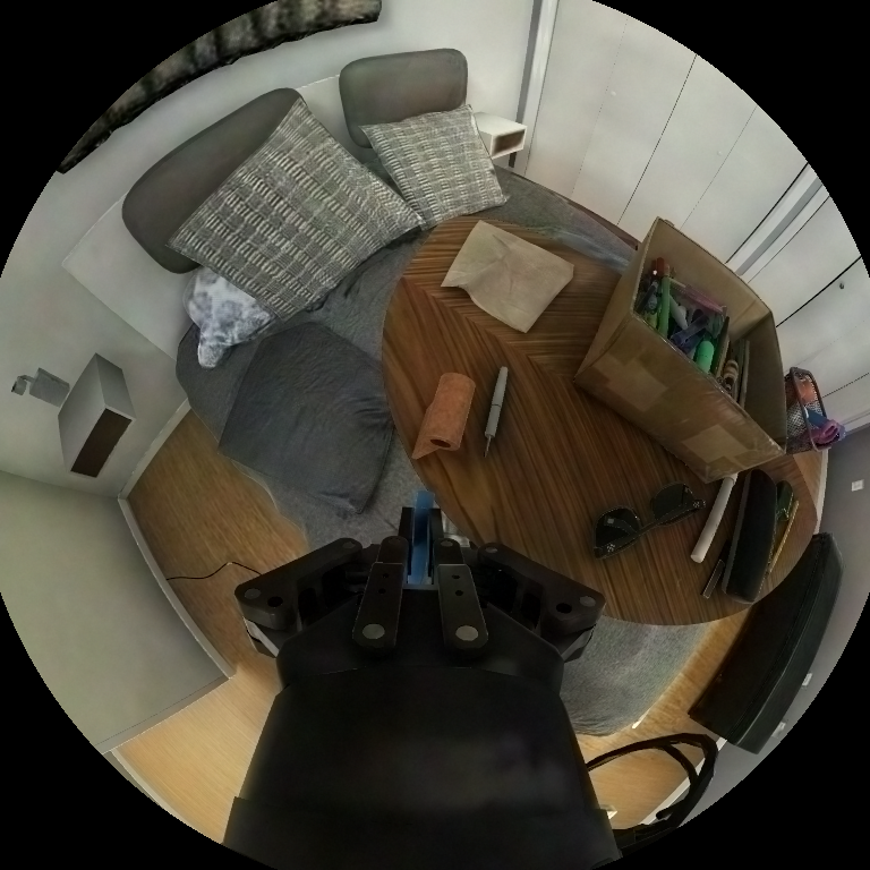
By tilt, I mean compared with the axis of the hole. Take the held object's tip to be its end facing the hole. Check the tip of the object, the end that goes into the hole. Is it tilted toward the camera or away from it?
Away from it

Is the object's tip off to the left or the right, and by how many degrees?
The left, 9°
